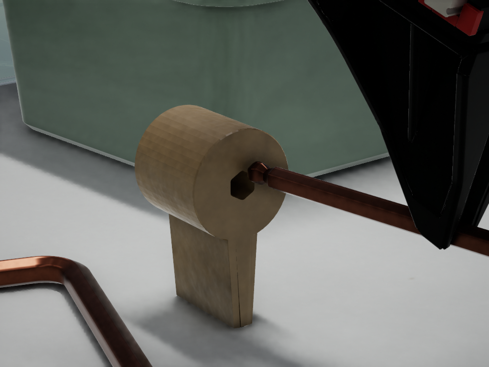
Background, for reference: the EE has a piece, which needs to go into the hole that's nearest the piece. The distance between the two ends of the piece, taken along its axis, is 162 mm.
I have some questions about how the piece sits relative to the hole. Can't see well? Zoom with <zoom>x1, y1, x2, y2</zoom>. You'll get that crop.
<zoom>190, 130, 310, 250</zoom>
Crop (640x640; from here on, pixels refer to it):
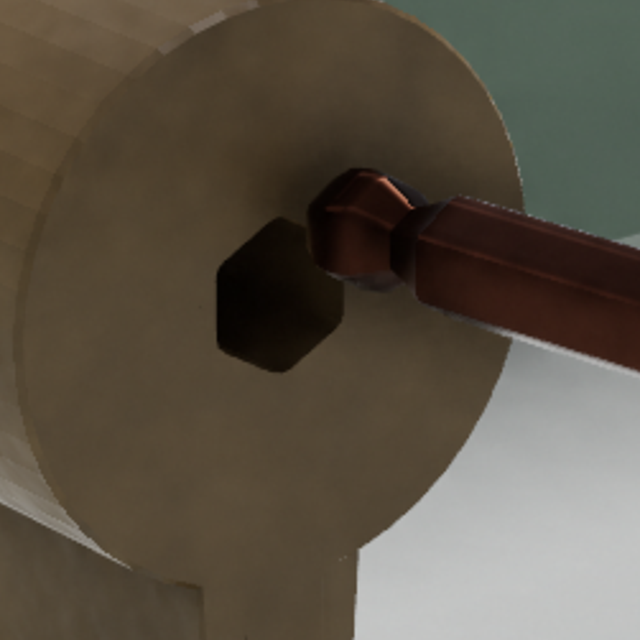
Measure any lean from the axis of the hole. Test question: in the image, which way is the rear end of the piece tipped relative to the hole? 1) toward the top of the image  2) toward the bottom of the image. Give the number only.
1
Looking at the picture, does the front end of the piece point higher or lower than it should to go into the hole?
lower
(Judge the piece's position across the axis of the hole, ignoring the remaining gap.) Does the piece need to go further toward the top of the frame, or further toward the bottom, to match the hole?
Further toward the bottom
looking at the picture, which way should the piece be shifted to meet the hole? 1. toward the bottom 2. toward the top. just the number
1
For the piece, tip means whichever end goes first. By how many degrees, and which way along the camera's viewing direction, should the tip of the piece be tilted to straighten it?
6° away from the camera
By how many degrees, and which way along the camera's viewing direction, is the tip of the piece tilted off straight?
6° toward the camera
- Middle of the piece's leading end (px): (330, 218)
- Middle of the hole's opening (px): (280, 295)
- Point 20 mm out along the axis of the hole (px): (450, 370)
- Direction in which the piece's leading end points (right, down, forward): [-0.67, -0.21, 0.71]
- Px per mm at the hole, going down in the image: 14.6
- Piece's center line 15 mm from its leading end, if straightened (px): (458, 272)
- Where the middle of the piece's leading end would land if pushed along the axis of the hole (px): (309, 209)
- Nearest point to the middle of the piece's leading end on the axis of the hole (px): (301, 304)
